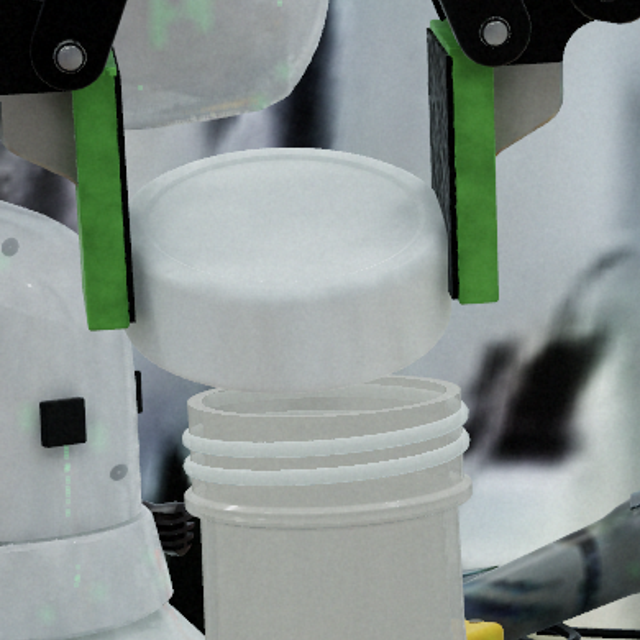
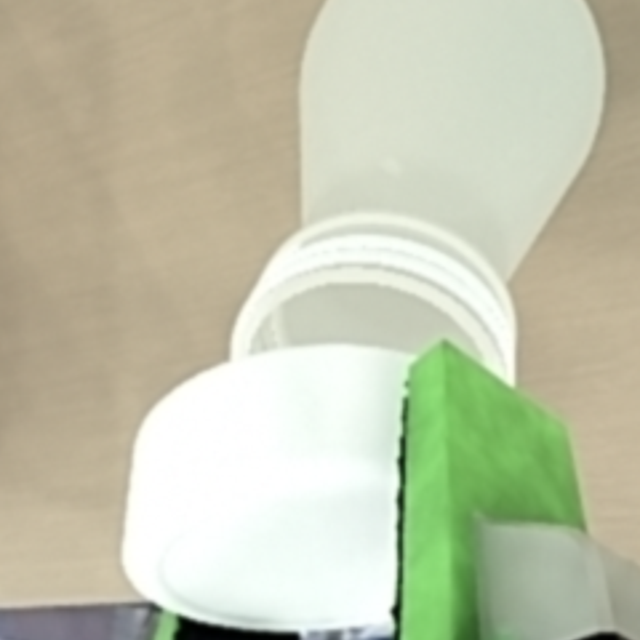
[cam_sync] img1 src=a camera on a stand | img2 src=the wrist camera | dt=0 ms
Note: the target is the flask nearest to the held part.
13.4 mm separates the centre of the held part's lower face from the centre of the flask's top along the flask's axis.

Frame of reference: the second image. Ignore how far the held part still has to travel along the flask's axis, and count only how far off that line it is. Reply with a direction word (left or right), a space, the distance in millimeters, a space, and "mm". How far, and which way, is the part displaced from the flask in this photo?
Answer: left 3.5 mm
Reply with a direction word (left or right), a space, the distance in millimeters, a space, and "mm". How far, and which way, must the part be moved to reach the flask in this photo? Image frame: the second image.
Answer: right 3.5 mm
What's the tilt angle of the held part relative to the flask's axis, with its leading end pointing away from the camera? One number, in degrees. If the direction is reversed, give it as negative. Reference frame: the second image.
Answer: -10.4
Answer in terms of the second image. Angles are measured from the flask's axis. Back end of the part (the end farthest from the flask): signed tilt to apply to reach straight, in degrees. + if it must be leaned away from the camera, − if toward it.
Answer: -10.4°
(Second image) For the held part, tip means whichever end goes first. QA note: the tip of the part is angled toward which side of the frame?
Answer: Left
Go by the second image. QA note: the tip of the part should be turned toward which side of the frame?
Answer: Right
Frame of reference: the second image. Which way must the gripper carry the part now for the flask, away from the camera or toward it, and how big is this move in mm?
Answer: Toward the camera, 4.0 mm.
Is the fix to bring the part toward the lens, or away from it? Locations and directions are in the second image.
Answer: Toward the lens, 4.0 mm.
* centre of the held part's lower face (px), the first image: x=286, y=315
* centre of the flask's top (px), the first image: x=322, y=395
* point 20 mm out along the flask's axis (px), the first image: x=316, y=275
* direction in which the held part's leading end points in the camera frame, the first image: [-0.01, 0.86, 0.51]
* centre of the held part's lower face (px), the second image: x=320, y=456
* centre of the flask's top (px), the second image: x=363, y=390
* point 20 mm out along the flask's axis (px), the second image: x=338, y=477
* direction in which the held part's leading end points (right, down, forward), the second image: [-0.09, -0.80, 0.59]
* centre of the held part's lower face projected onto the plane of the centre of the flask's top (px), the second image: x=338, y=401
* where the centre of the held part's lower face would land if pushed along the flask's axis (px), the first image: x=290, y=395
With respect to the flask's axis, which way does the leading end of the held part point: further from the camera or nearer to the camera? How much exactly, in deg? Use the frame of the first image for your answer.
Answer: 21.1° further
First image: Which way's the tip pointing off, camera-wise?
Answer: Away from the camera.
